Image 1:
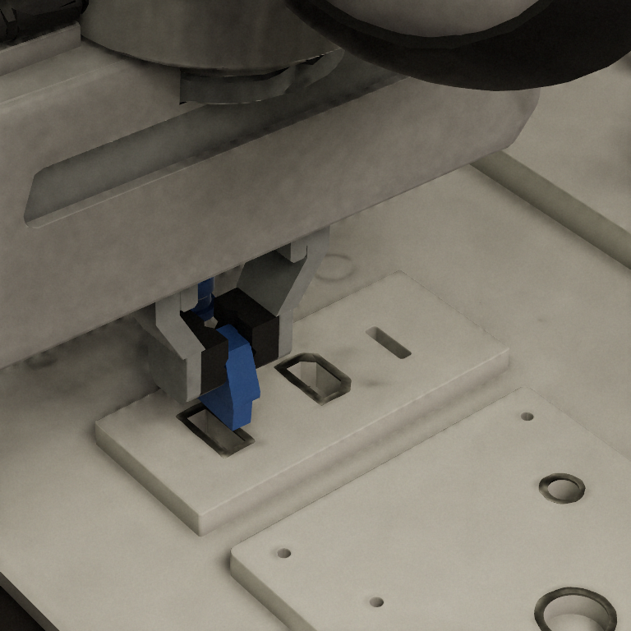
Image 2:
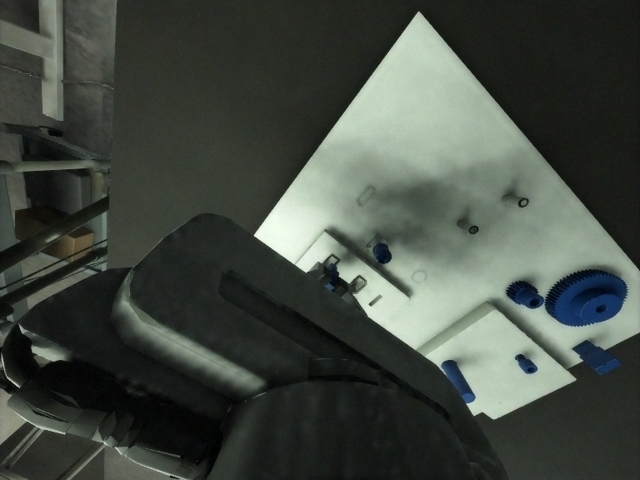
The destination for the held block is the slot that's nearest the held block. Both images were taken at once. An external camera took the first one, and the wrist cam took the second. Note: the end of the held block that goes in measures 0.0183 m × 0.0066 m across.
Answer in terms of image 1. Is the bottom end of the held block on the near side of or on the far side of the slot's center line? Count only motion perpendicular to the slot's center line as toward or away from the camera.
near side
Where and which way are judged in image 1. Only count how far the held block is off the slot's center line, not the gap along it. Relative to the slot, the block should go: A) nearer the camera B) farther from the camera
B
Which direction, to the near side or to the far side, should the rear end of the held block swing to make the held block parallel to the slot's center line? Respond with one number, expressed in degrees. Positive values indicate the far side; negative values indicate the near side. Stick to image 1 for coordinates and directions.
+2
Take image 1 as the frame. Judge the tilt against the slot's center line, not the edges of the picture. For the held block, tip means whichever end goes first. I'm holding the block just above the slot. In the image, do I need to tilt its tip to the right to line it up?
Yes
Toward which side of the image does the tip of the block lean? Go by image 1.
Left
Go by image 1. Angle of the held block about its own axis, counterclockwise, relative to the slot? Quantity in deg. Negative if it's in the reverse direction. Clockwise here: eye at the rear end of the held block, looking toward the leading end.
-1
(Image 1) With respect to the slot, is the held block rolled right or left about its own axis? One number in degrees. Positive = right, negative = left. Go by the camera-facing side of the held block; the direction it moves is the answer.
-1
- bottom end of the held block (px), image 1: [222, 408]
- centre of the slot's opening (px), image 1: [215, 428]
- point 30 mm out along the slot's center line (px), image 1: [214, 347]
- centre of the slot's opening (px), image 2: [328, 264]
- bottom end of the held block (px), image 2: [328, 270]
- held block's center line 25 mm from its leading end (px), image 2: [327, 287]
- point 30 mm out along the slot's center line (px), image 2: [327, 281]
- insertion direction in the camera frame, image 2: [0.06, -0.37, 0.93]
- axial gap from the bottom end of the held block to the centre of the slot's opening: 8 mm
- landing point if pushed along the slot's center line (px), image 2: [328, 266]
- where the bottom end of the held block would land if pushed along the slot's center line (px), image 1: [222, 430]
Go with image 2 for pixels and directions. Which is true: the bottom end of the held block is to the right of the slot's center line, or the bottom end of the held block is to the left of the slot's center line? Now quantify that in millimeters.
0 mm
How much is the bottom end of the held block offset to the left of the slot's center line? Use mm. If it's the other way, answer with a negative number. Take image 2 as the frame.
0
